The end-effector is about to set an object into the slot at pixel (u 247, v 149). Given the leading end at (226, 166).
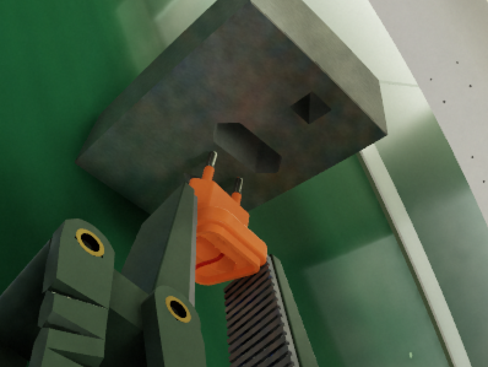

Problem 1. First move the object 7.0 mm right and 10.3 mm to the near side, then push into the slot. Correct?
Yes. It's already straight, so go ahead.
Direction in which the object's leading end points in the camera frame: [0.15, -0.62, 0.77]
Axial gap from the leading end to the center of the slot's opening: 2.1 mm
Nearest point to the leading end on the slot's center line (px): (247, 152)
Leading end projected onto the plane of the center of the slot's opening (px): (227, 162)
